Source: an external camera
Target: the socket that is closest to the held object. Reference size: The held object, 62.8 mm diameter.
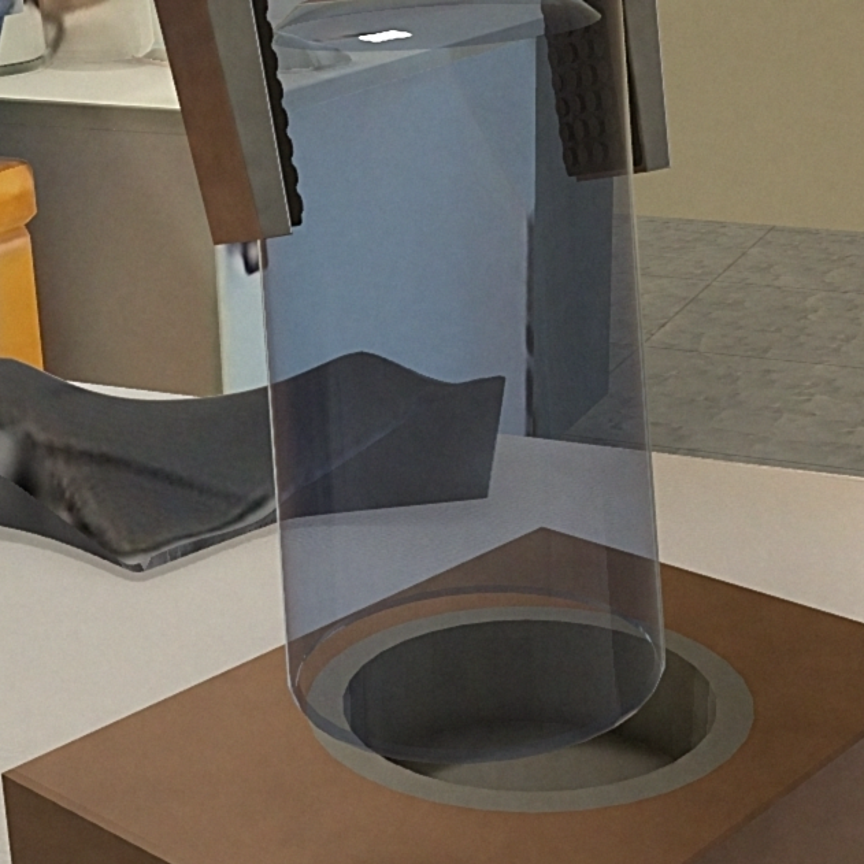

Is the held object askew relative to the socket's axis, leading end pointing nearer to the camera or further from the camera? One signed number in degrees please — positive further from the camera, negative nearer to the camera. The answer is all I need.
1
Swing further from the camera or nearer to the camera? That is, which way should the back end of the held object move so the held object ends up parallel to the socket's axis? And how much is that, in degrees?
further, 1 deg
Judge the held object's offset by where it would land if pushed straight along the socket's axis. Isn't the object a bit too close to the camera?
Yes
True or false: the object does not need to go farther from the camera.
False
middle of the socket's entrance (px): [529, 697]
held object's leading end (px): [477, 670]
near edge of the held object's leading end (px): [474, 766]
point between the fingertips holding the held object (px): [447, 212]
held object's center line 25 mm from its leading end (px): [467, 533]
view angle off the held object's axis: 63 deg
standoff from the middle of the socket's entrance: 7.5 mm
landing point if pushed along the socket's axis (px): [477, 710]
